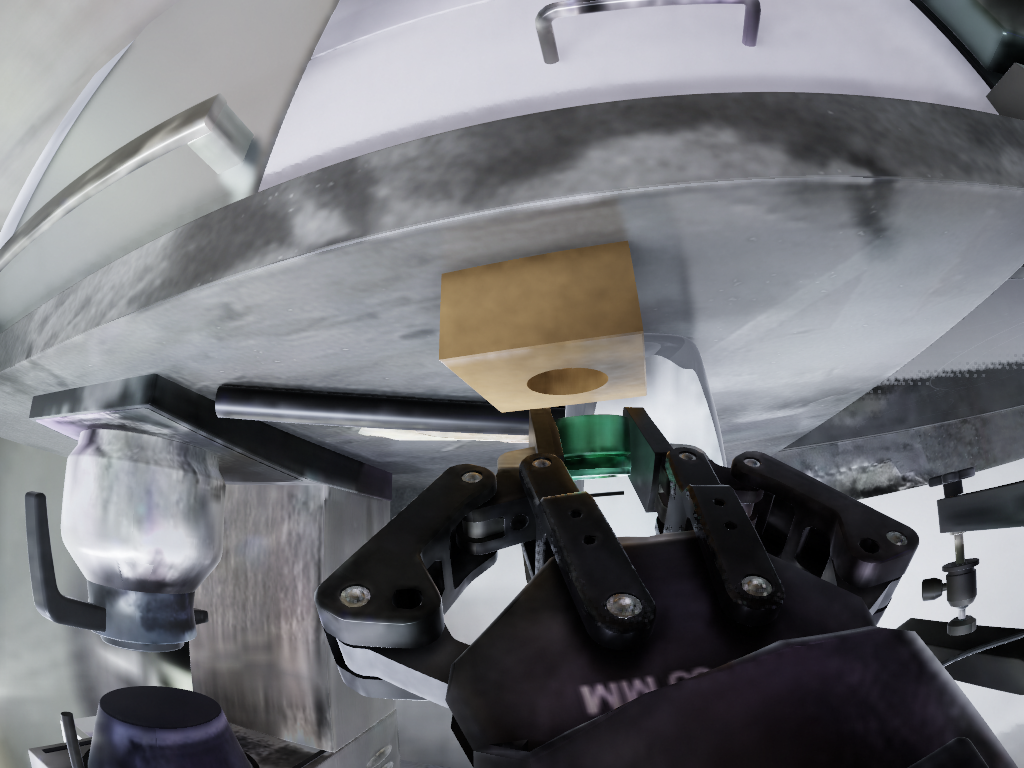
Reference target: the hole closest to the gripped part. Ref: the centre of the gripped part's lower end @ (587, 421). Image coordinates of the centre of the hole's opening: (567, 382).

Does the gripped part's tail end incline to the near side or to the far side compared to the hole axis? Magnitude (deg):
4° to the far side

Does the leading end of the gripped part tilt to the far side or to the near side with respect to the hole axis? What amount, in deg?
4° to the near side

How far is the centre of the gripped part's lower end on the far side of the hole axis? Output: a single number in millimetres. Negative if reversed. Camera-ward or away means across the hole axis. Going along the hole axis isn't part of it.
-15.7

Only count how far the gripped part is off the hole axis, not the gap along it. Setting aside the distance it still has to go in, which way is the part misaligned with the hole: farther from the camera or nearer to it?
Nearer

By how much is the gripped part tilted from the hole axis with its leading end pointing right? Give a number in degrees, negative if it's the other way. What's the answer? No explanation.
1

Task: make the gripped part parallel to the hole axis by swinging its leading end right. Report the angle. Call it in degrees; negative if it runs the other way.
-1

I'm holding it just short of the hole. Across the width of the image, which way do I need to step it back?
To the left.

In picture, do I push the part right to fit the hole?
No

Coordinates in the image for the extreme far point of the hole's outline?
(569, 394)

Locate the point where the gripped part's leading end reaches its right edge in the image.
(629, 418)

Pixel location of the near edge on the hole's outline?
(565, 368)

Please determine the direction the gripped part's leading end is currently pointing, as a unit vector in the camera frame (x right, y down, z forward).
[-0.03, -0.97, 0.25]

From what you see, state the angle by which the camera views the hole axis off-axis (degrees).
71

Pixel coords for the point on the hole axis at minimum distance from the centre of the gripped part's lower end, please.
(571, 432)

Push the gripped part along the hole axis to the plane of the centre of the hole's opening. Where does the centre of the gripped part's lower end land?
(582, 367)
